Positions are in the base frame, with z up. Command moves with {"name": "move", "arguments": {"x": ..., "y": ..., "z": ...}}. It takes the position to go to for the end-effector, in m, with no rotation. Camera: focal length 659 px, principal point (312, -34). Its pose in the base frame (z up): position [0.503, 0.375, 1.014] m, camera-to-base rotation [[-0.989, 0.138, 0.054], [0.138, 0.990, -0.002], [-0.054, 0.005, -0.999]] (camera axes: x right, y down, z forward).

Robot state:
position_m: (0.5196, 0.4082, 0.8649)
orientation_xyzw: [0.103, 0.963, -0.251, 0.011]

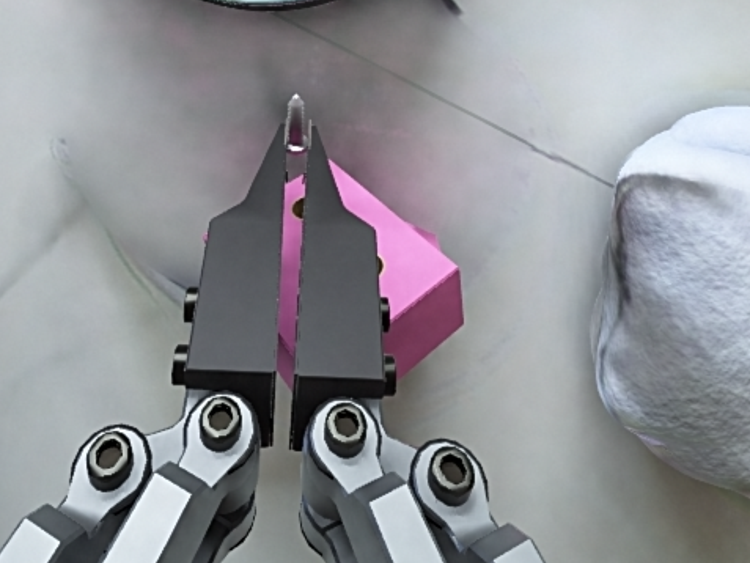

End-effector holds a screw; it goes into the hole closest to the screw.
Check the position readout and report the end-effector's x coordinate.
0.5196
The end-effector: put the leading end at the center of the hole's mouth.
{"name": "move", "arguments": {"x": 0.5193, "y": 0.4225, "z": 0.8623}}
